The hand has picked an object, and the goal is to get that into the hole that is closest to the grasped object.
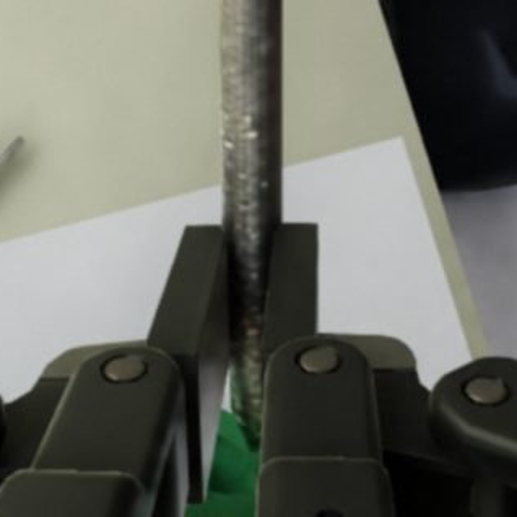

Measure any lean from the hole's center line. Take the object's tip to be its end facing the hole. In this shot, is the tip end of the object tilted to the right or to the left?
It's tilted to the right.
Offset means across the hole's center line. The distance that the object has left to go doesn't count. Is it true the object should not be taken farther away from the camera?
Yes
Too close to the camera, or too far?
Too far.
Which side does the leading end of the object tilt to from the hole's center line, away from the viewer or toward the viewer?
away
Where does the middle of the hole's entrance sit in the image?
[212, 460]
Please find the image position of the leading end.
[253, 450]
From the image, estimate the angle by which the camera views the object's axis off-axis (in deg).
53 degrees
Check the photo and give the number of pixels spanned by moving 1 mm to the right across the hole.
6.4
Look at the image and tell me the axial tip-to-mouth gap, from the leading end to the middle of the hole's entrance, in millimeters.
1.1 mm
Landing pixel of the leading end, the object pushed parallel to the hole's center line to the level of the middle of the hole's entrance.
[250, 456]
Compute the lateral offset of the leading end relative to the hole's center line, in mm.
8.0 mm
